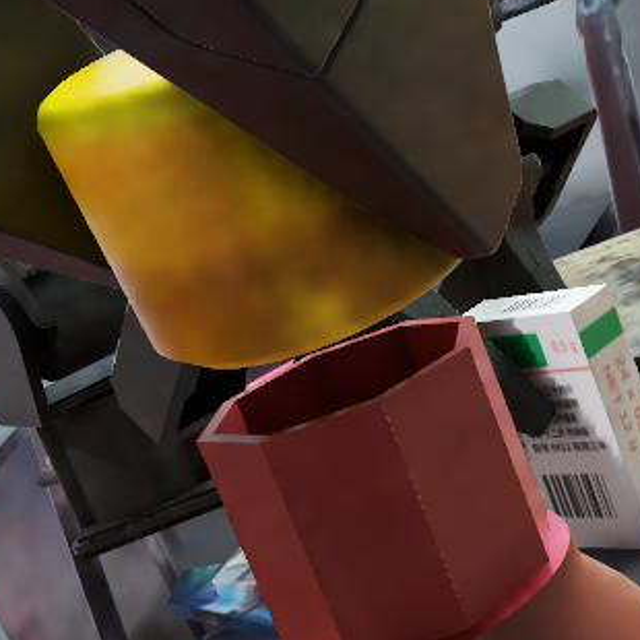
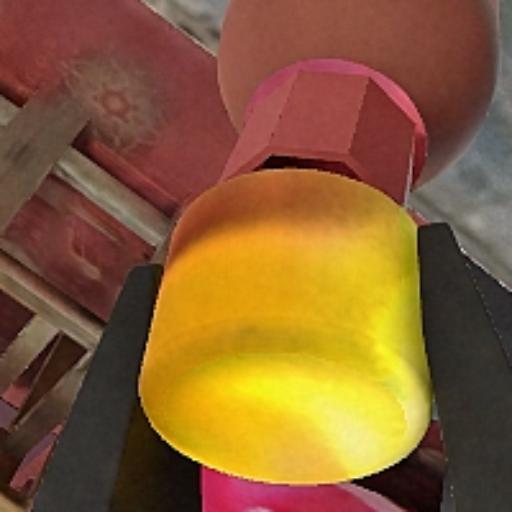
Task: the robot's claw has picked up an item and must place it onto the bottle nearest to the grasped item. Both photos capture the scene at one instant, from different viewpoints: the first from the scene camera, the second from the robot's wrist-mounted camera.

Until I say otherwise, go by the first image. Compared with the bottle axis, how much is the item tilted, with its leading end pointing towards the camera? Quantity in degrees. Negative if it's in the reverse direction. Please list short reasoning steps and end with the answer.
Leading end at [331, 280]
10 mm back along its center line: [289, 190]
If it were straight, that would be at [293, 185]
The difference has a component of 1.8 px towards the camera
At about 1.01 px/mm, that's 1.8 / 1.01 = 1.8 mm
Its tail end leans asin(1.8 / 10) = 10° that way, so its leading end points away from the camera
Answer: -10
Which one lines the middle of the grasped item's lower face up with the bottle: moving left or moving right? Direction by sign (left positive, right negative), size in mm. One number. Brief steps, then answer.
Leading end at [331, 280], bottle at [341, 375]
Gap along the axis ≈ 9.0 mm
Pushed straight on, it lands at [364, 363]
Its miss has a component of 25.6 px right
Scale that way ≈ 10.53 px/mm
Offset = 25.6 / 10.53 = 2.4 mm
Answer: +2.4
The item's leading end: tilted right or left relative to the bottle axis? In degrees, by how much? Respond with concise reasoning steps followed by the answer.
Leading end at [331, 280]
10 mm back along its center line: [289, 190]
If it were straight, that would be at [293, 185]
The difference has a component of 5.8 px left
At about 10.82 px/mm, that's 5.8 / 10.82 = 0.5 mm
Its tail end leans asin(0.5 / 10) = 3° that way, so its leading end points right
Answer: Right, 3 deg
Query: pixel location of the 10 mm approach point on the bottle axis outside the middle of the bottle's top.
[304, 282]
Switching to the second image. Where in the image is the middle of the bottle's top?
[307, 228]
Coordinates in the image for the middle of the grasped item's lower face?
[299, 254]
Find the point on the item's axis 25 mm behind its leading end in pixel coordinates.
[284, 413]
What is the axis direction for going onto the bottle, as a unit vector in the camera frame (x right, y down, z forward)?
[0.22, -0.62, 0.75]
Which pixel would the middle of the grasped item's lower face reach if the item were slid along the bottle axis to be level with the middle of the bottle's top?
[311, 214]
